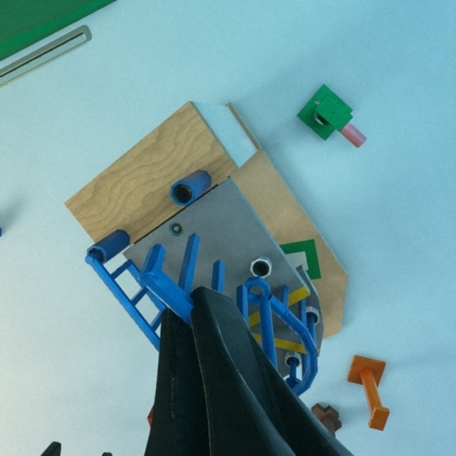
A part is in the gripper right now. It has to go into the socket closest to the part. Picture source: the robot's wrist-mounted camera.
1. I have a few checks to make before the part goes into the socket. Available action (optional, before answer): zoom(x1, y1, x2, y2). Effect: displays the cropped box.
zoom(210, 260, 330, 380)
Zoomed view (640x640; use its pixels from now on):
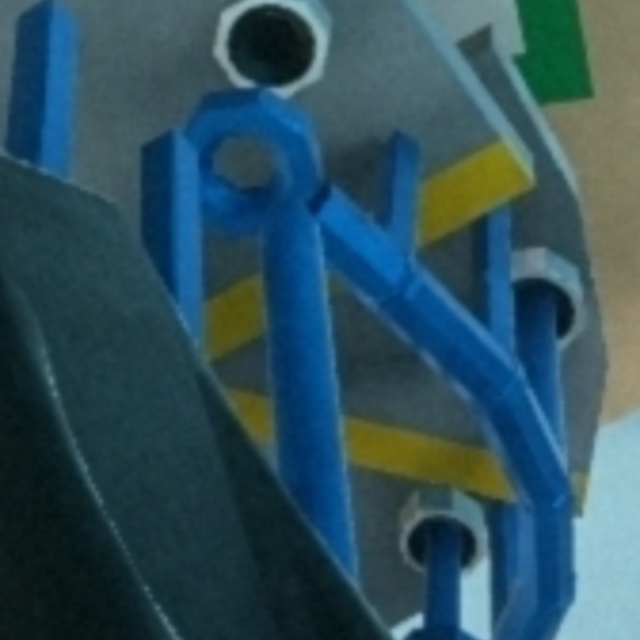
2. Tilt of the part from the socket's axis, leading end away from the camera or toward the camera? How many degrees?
toward, 12°
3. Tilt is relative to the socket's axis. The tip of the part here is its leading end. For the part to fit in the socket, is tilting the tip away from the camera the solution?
Yes
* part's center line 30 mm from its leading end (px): [307, 436]
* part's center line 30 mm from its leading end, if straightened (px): [259, 370]
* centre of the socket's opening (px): [242, 171]
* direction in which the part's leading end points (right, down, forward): [0.02, -0.50, 0.87]
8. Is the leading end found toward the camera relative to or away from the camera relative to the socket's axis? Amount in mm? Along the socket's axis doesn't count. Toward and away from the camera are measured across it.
toward, 7 mm
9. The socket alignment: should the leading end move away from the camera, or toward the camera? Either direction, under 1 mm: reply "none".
away
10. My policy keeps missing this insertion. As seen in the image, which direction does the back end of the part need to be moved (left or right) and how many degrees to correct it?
Left, 10 degrees
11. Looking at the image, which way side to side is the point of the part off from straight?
Left
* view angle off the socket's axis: 27°
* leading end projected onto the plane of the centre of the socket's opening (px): [300, 122]
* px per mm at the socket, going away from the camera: 8.1
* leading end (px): [286, 205]
